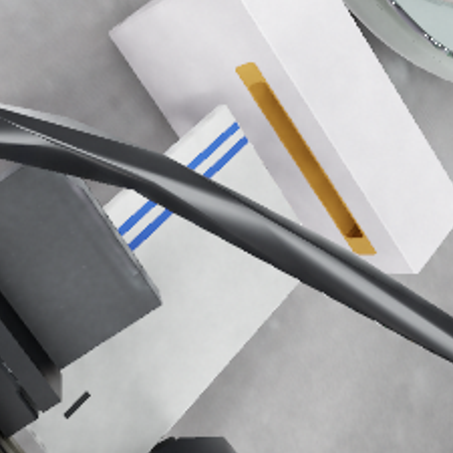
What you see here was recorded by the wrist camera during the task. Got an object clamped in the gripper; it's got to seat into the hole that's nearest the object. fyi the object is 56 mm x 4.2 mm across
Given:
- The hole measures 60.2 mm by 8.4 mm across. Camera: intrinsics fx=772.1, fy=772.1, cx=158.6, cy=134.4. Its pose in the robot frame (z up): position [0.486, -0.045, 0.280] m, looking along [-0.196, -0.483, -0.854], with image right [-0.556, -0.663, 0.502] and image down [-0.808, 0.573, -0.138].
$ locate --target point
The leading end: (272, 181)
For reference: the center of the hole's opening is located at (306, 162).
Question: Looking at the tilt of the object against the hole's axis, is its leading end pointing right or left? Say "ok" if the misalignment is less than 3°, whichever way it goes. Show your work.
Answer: Leading end at (272, 181)
50 mm back along its center line: (157, 296)
If it were straight, that would be at (159, 296)
The difference has a component of 0.9 px left
At about 3.84 px/mm, that's 0.9 / 3.84 = 0.2 mm
Its rear end leans asin(0.2 / 50) = 0° that way
Answer: ok

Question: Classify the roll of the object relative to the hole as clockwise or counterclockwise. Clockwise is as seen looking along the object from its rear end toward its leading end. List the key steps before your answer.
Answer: Across its leading end, its midline runs from (223, 106) to (317, 253)
Matched to the hole, that would run from (221, 106) to (319, 253)
So it's rolled about 2° clockwise
Answer: clockwise

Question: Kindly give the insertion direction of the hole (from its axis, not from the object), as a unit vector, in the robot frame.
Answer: [0.00, -1.00, 0.00]

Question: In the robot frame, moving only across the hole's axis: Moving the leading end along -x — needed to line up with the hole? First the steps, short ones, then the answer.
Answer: Move right ≈ 3.4 mm, along [-0.92, 0.00, 0.39]
Move farther from the camera ≈ 6.0 mm, along [-0.39, 0.00, -0.92]
x: 3.4 × -0.92 + 6.0 × -0.39 = -5.5 mm
Answer: yes

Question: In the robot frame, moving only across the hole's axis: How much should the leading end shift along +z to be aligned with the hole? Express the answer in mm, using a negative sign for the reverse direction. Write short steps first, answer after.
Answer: Move right ≈ 3.4 mm, along [-0.92, 0.00, 0.39]
Move farther from the camera ≈ 6.0 mm, along [-0.39, 0.00, -0.92]
z: 3.4 × 0.39 + 6.0 × -0.92 = -4.2 mm
Answer: -4.2

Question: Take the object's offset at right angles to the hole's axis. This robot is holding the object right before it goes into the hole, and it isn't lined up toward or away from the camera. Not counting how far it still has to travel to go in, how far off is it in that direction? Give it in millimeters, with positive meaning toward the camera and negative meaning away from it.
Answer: +6.0 mm

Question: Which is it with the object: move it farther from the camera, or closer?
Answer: Move it farther from the camera, 6.0 mm.

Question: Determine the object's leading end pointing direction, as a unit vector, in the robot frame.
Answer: [0.00, -1.00, 0.02]
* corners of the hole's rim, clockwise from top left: (247, 85), (263, 80), (365, 237), (346, 238)
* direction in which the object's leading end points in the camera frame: [0.67, -0.58, 0.47]
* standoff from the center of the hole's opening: 17.8 mm
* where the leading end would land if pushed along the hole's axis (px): (306, 146)
